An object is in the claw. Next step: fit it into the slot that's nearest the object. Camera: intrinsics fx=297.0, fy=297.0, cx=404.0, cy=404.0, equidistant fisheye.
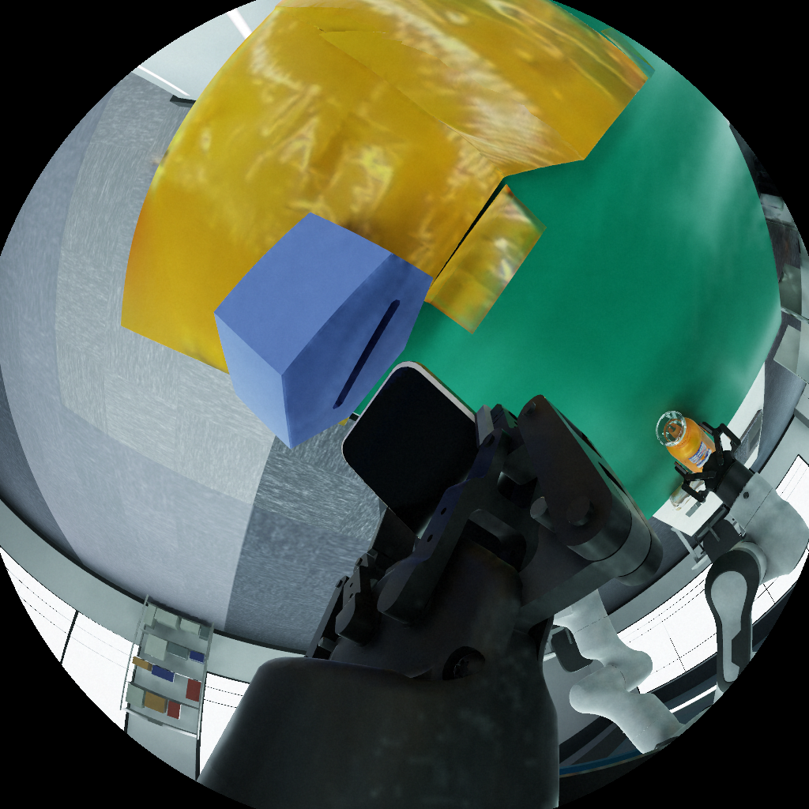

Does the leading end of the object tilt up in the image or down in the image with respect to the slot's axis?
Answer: Up
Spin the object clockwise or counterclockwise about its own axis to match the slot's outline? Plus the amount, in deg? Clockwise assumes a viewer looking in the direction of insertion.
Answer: 2° counterclockwise
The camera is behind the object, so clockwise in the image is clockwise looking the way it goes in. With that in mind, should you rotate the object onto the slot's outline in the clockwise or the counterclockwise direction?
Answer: Rotate it in the counterclockwise direction.
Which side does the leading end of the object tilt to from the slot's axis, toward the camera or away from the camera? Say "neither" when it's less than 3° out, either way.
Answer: Away
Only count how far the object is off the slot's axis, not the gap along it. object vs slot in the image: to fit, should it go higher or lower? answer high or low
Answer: high
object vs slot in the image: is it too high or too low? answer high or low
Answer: low
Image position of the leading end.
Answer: (368, 404)
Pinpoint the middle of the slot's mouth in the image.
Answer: (364, 357)
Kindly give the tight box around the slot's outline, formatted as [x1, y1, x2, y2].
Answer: [331, 299, 401, 410]
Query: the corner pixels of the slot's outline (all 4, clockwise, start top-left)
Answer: (393, 299), (401, 301), (341, 405), (331, 410)
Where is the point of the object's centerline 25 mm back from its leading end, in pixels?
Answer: (399, 436)
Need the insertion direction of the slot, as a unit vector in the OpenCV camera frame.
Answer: [-0.79, -0.60, 0.14]
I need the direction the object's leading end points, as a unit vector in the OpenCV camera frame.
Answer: [-0.69, -0.68, 0.24]
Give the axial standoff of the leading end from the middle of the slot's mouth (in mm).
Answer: 20.2
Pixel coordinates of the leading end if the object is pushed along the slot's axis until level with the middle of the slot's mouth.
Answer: (342, 383)
